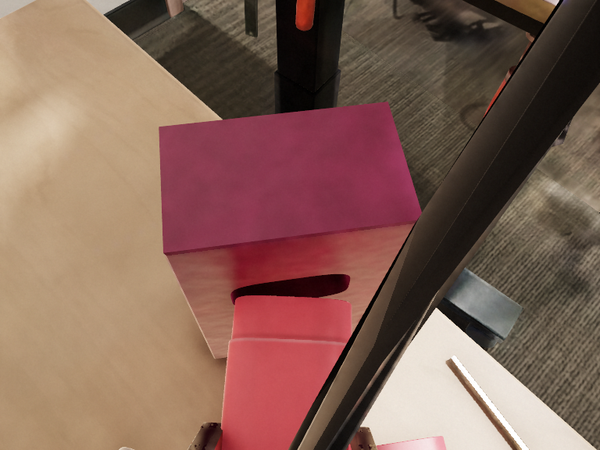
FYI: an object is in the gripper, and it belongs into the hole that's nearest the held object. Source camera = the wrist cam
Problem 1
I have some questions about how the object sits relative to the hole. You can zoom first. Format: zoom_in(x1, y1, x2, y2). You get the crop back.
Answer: zoom_in(200, 220, 430, 450)
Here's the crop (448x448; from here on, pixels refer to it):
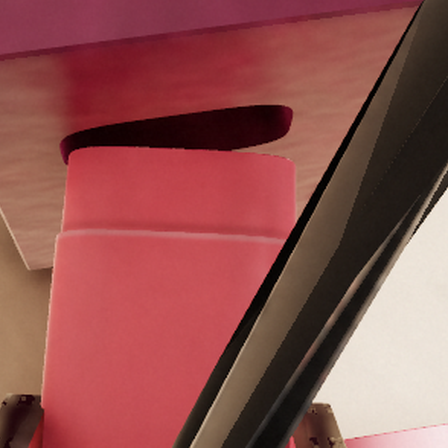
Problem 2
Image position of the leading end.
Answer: (182, 167)
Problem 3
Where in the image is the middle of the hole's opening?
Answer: (177, 137)
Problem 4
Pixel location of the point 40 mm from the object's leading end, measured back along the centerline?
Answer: (170, 402)
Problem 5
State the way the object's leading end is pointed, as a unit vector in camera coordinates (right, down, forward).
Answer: [0.04, -0.88, 0.47]
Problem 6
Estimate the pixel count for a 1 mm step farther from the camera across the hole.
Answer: 2.0
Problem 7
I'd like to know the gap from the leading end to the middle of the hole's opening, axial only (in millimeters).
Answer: 6 mm
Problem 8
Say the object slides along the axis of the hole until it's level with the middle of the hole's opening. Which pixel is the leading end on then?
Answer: (177, 137)
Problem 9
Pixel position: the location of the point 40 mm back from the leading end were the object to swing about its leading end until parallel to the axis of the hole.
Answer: (218, 399)
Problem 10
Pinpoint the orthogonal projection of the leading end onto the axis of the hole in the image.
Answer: (182, 167)
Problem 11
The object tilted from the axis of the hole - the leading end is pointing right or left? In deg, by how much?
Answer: Right, 11°
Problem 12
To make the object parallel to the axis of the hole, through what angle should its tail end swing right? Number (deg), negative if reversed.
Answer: 11
